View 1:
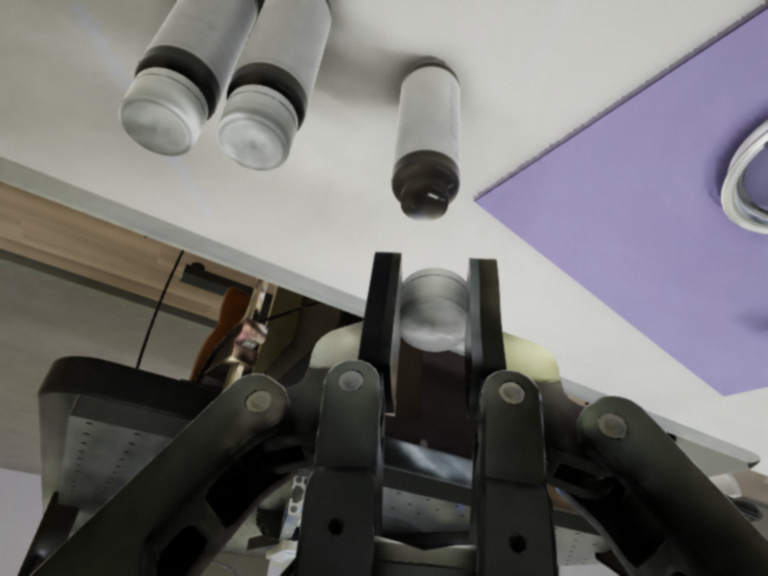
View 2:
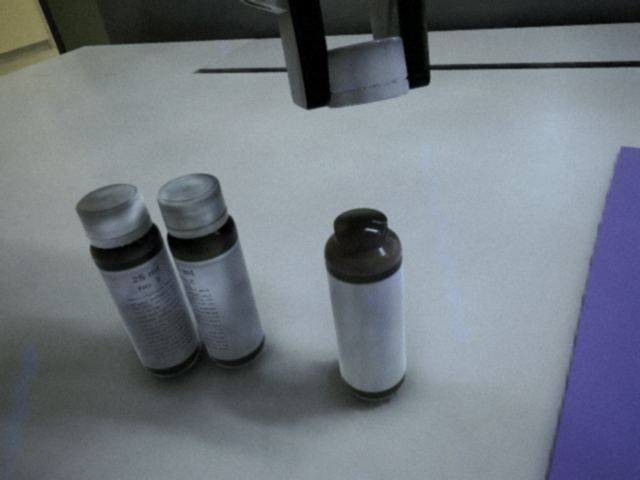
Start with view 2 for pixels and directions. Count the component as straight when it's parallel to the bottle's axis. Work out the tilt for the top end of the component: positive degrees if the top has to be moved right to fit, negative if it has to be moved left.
+4.7°
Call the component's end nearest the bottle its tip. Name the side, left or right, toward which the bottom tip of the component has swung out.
right
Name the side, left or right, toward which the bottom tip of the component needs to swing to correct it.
left
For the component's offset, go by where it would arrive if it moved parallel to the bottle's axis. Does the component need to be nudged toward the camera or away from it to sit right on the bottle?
Toward it
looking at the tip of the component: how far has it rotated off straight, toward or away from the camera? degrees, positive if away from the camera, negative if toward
-14.8°
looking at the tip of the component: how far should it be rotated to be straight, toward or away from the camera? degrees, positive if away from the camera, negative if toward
+14.8°
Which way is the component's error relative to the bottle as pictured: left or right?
Right
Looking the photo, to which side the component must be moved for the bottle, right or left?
Left
